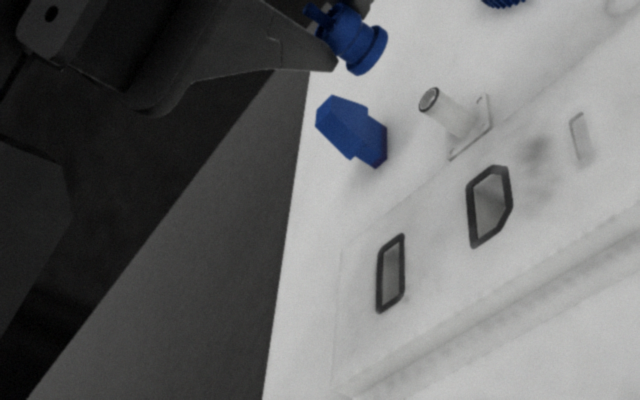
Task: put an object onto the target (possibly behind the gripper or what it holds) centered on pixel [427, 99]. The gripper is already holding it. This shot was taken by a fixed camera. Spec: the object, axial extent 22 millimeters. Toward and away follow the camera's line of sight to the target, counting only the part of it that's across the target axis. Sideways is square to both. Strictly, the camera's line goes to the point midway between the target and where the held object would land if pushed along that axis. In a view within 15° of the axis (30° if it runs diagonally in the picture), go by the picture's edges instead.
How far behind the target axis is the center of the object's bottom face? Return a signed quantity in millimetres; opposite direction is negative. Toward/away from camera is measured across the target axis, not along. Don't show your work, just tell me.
-8
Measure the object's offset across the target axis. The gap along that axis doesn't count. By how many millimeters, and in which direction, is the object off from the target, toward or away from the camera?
8 mm toward the camera
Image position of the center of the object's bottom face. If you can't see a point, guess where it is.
(371, 54)
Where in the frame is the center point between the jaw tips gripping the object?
(340, 39)
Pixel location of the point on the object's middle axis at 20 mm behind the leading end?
(312, 11)
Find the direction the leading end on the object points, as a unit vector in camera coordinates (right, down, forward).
[0.79, 0.47, 0.40]
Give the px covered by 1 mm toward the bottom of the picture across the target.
3.5
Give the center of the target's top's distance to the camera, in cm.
22.2 cm
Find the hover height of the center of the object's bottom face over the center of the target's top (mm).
25 mm
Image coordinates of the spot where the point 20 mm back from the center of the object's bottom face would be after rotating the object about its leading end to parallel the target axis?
(312, 12)
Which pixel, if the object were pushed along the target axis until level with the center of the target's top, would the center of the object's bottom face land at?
(439, 102)
